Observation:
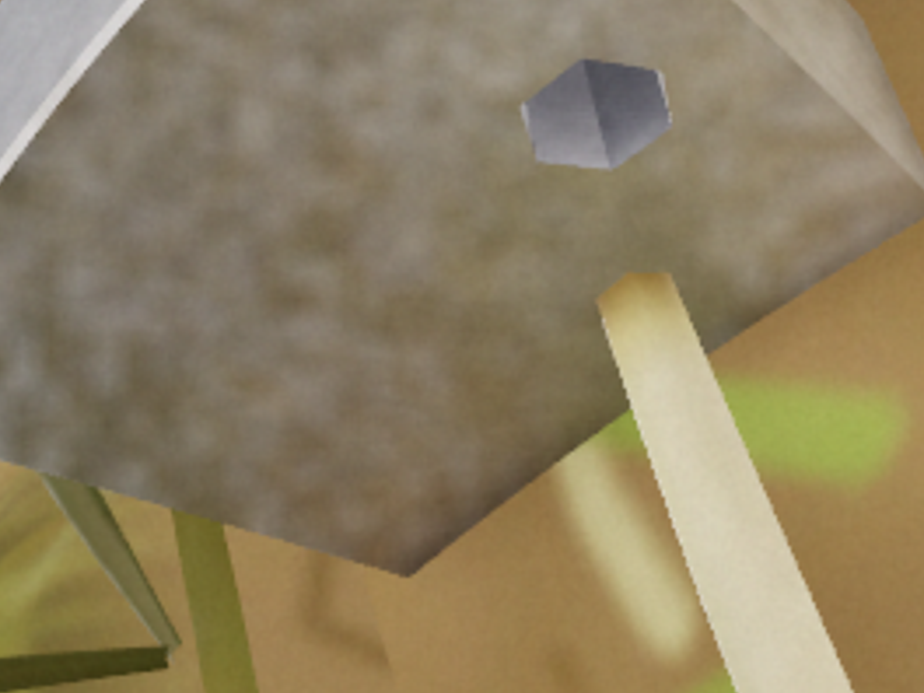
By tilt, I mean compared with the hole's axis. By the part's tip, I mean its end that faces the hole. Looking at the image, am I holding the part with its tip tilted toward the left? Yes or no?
Yes

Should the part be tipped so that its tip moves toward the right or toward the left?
Its tip should move toward the right.

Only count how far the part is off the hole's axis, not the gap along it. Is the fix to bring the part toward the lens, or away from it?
Toward the lens, 2 mm.
